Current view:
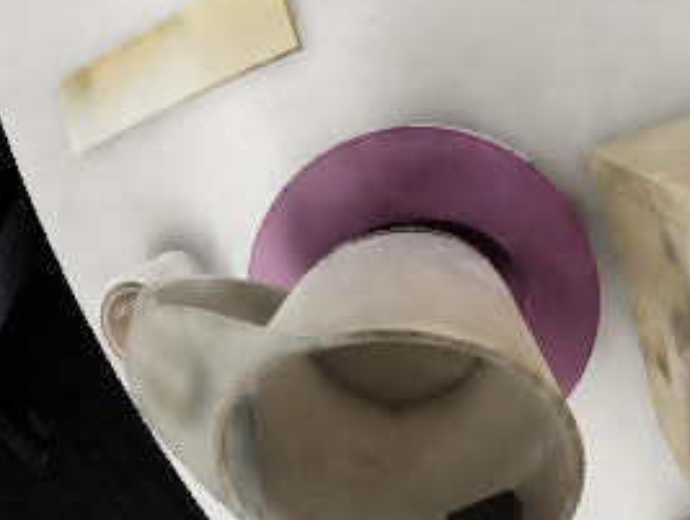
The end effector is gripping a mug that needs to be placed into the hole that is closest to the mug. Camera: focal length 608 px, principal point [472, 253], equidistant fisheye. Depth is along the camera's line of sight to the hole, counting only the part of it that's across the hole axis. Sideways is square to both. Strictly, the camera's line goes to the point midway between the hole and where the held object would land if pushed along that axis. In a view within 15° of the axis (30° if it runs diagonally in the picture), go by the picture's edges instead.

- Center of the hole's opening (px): [418, 311]
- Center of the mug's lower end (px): [398, 320]
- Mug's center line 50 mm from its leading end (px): [399, 378]
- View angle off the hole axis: 20°
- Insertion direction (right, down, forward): [0.02, -0.23, 0.97]
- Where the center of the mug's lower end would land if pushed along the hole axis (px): [402, 311]
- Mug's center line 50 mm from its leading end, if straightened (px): [376, 376]
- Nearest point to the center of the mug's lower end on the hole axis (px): [415, 321]

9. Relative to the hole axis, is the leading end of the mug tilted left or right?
Left

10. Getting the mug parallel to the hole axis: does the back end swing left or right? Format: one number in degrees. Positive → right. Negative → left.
-8

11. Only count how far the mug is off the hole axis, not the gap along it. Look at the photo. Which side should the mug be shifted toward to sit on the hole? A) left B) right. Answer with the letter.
B

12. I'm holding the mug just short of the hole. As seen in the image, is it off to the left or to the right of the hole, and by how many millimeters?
To the left, 6 mm
